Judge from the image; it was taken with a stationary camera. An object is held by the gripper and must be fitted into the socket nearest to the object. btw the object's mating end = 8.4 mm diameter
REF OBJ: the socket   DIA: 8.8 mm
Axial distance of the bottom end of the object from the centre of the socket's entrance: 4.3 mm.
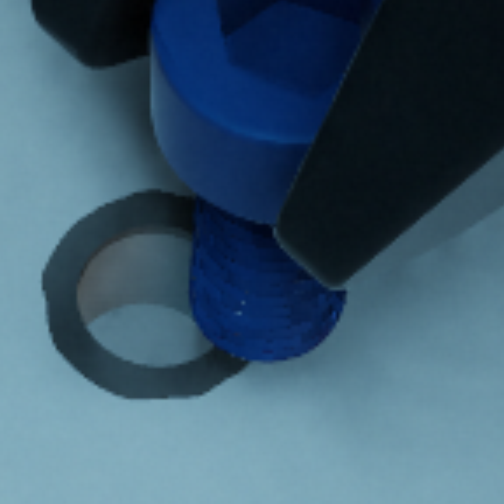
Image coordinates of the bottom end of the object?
[266, 298]
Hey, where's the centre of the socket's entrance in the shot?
[156, 295]
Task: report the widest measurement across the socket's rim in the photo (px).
160 px
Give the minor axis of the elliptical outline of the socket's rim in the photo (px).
140 px
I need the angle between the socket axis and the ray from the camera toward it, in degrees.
27 degrees
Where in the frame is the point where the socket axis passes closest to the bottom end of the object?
[162, 259]
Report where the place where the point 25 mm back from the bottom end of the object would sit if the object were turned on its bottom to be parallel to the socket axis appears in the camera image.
[325, 49]
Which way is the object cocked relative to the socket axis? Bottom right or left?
right
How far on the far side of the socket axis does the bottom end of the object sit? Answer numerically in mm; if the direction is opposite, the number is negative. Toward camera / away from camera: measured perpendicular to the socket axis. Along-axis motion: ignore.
-1
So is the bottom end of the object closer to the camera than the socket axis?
yes
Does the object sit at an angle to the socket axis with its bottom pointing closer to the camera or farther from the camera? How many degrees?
farther, 2 degrees
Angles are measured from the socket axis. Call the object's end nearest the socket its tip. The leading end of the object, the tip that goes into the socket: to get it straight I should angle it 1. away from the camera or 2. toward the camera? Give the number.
2
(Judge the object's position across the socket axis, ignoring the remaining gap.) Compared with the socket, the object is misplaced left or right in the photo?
Right
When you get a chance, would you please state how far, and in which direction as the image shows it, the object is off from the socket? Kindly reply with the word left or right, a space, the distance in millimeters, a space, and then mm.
right 6 mm
